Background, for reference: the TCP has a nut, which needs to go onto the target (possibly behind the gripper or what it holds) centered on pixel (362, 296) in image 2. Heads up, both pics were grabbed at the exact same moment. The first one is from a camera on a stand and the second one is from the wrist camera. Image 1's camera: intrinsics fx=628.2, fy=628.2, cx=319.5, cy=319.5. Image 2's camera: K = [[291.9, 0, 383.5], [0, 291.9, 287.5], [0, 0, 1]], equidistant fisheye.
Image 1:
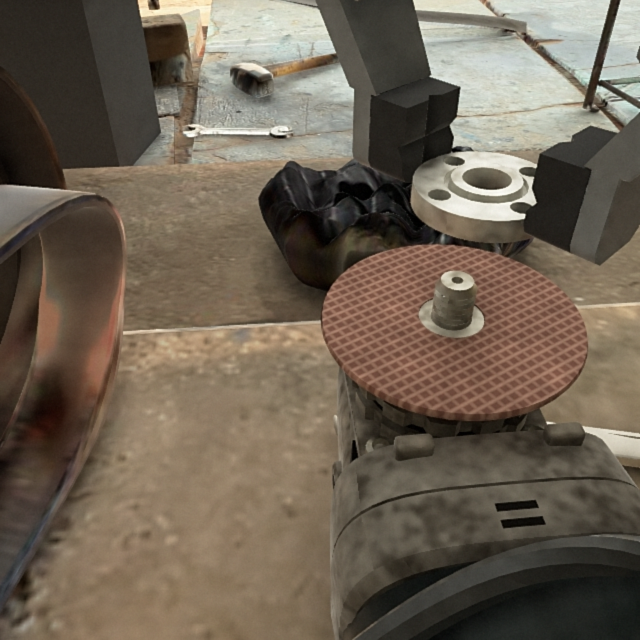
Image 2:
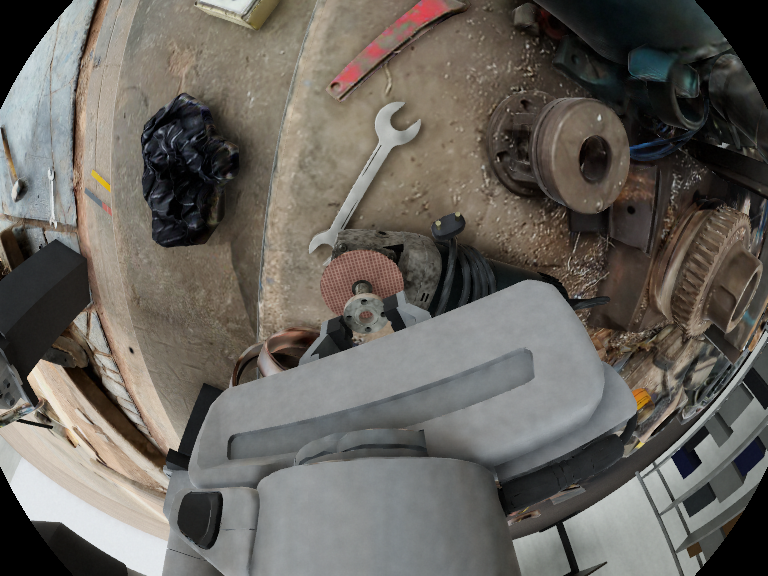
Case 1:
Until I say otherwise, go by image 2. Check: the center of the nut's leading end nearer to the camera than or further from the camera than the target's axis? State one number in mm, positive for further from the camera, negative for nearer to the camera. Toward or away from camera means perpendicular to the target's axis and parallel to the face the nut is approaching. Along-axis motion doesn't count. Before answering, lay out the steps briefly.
Image 2: leading end at (366, 311), target at (362, 296)
Image 1: leading end at (482, 204), target at (457, 280)
Let g be the gap along the axis, d the offset away from image 2's camera, and s the offset to the right in image 2
s ≈ 2.1 mm
In image 2 it looks 10.1 mm out along the axis: 0.55 g + 0.84 d - 0.01 s = 10.1
In image 1 it looks 16.4 mm out along the axis: 0.81 g - 0.34 d - 0.47 s = 16.4
Solving: g = 20.8 mm, d = -1.6 mm
=> -1.6

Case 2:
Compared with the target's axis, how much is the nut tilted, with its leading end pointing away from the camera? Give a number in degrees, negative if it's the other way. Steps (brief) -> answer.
Leading end at (366, 311)
10 mm back along its center line: (366, 321)
If it were straight, that would be at (366, 321)
The difference has a component of 0.0 px further from the camera
At about 1.23 px/mm, that's 0.0 / 1.23 = 0.0 mm
Its tail end leans asin(0.0 / 10) = 0° that way
=> 0

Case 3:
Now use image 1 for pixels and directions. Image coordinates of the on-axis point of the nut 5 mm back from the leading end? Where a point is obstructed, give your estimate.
(486, 182)

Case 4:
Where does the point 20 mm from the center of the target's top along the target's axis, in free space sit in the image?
(470, 204)

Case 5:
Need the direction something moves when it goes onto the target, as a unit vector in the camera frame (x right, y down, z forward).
[0.01, 0.77, 0.64]

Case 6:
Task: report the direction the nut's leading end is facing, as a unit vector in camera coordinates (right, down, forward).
[0.01, 0.77, 0.64]

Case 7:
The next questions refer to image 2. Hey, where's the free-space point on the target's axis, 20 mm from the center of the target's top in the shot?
(363, 313)

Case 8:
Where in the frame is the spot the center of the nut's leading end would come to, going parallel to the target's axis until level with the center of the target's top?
(365, 294)

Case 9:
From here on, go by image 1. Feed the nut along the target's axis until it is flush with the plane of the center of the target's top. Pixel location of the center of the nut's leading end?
(467, 283)

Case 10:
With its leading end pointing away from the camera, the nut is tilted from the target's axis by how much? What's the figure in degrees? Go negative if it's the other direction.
0
